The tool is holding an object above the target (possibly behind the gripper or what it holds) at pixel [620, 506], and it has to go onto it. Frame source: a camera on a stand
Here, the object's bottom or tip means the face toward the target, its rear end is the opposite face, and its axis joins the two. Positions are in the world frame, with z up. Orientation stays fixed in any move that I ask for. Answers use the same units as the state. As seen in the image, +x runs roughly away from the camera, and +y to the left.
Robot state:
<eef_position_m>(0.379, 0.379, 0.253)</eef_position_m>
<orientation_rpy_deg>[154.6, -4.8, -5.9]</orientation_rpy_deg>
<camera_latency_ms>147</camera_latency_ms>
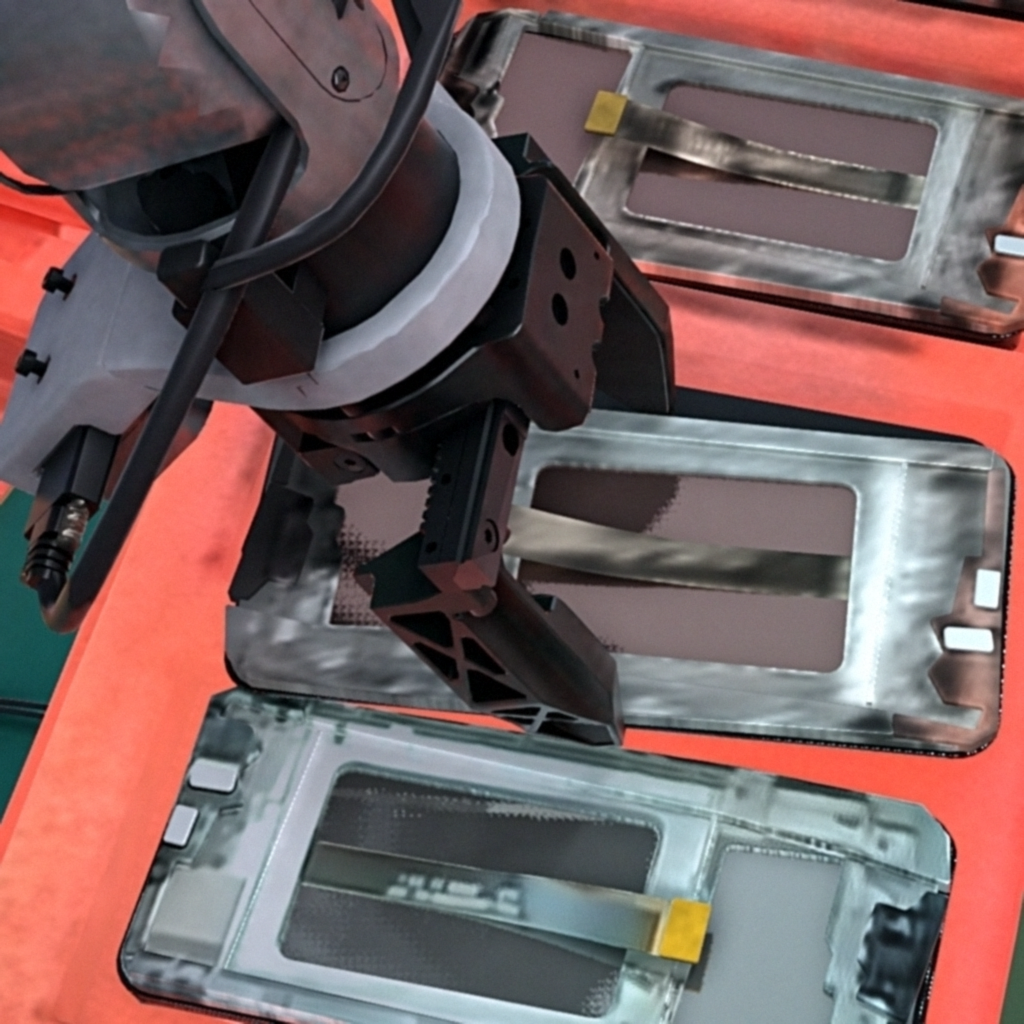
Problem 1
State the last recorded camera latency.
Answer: 147 ms
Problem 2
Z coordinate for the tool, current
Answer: 0.253 m
